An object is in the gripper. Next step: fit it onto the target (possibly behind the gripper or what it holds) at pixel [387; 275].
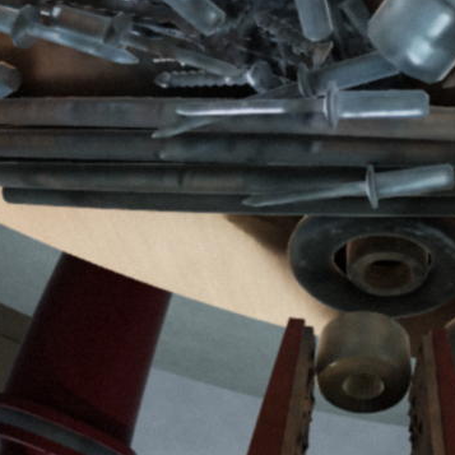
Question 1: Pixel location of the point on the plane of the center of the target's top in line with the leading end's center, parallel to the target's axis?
[366, 279]
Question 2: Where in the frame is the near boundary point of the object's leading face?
[363, 310]
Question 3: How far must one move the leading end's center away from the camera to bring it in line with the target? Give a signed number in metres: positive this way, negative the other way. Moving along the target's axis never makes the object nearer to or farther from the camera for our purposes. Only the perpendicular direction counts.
-0.0020
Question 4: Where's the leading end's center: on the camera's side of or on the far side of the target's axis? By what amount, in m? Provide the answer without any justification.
Far side, 0.0020 m
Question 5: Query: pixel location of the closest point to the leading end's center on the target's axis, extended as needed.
[387, 341]
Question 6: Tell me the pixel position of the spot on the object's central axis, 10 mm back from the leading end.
[363, 374]
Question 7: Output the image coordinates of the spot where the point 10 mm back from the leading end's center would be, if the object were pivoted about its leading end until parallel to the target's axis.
[362, 381]
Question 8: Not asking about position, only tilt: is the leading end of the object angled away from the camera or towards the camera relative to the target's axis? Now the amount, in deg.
Away, 18 degrees
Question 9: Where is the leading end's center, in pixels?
[364, 345]
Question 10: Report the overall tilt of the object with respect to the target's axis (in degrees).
18 degrees
